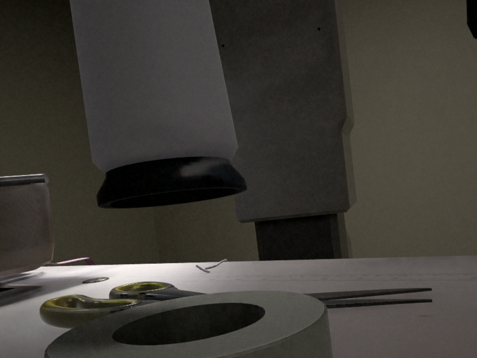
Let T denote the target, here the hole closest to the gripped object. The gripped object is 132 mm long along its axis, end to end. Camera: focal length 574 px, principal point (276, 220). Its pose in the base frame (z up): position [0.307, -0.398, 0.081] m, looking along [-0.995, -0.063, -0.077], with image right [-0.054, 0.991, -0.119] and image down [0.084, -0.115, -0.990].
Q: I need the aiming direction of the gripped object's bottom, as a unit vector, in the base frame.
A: [0.11, 0.02, -0.99]

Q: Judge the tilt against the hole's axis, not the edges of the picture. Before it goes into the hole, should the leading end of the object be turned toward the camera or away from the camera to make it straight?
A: away

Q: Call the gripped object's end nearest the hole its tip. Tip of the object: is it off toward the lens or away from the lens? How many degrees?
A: Toward the lens, 6.5°

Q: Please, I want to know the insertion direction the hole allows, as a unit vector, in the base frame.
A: [0.00, 0.00, -1.00]

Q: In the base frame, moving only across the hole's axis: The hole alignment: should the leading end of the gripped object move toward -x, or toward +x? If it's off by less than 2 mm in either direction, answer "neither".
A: neither

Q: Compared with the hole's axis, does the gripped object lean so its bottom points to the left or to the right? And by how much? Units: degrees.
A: left, 0.4°

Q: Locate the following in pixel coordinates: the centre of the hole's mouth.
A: (190, 321)

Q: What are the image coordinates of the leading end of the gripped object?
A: (174, 198)

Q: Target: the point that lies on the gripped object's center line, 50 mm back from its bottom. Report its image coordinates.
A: (153, 32)

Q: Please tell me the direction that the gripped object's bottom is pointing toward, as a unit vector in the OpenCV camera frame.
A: [0.13, 0.99, -0.04]

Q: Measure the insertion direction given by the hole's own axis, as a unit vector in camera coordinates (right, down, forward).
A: [0.12, 0.99, 0.08]

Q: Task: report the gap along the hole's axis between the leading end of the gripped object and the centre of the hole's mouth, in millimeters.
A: 37.2 mm

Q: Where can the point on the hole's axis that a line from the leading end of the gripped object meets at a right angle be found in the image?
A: (173, 198)

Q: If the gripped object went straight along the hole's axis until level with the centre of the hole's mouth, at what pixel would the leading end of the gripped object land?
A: (190, 321)
